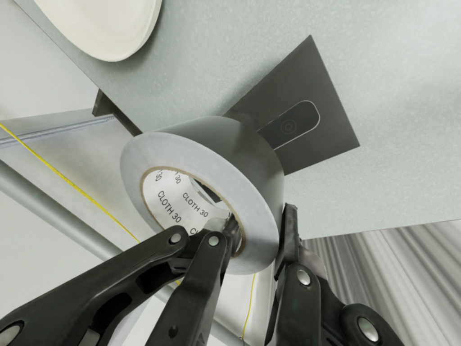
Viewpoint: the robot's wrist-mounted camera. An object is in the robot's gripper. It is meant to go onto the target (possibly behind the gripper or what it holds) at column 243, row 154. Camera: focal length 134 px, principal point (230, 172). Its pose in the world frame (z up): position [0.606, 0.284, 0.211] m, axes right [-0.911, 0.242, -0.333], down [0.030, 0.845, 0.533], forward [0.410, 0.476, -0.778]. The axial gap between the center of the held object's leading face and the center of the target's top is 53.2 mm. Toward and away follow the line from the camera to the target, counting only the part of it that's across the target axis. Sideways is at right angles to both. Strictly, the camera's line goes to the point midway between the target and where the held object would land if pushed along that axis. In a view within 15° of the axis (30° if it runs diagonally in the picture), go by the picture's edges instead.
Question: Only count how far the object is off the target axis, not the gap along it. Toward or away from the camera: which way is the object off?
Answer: Away from the camera

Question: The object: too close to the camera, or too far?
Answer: Too far

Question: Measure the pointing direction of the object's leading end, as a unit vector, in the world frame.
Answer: [-0.04, 0.06, -1.00]
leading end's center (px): (220, 180)

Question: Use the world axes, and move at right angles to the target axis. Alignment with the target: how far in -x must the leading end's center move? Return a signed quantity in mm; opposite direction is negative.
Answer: 9.0

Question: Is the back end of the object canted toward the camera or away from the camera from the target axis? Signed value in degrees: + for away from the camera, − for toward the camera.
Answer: -0.9

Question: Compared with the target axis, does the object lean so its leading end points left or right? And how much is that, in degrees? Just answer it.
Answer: right, 3.8°
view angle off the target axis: 29.5°

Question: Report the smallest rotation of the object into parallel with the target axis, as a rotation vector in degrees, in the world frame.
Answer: [-3, -2, 0]
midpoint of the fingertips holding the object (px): (266, 210)
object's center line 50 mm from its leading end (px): (187, 219)

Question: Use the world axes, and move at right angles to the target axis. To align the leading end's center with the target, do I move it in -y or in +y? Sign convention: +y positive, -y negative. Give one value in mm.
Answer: -1.8
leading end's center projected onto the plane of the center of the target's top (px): (236, 156)
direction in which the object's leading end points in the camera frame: [0.38, -0.49, 0.79]
